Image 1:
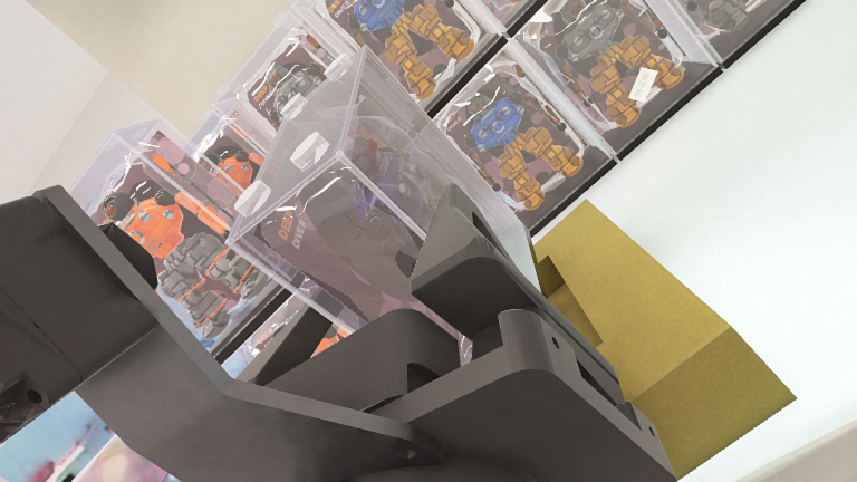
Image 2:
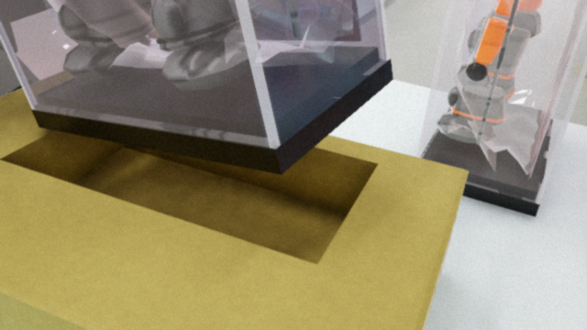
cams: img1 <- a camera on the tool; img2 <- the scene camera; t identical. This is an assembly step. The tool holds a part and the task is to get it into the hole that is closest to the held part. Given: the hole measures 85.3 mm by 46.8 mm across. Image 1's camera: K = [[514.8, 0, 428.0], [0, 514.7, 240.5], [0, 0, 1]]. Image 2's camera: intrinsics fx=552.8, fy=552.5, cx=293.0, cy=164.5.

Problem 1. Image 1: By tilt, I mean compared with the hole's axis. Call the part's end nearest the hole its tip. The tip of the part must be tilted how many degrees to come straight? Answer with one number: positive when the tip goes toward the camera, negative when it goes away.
+15°
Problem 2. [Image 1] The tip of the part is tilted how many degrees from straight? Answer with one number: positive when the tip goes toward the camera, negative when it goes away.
-15°
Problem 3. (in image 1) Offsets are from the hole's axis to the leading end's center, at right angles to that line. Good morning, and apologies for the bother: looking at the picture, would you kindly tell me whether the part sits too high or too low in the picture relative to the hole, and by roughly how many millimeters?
Too low, by 5.8 mm
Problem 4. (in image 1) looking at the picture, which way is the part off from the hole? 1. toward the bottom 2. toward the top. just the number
1
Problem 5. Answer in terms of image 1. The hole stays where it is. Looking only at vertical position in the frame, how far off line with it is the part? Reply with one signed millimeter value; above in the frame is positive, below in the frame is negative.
-5.8 mm
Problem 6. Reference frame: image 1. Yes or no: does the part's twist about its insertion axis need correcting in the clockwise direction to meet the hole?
No
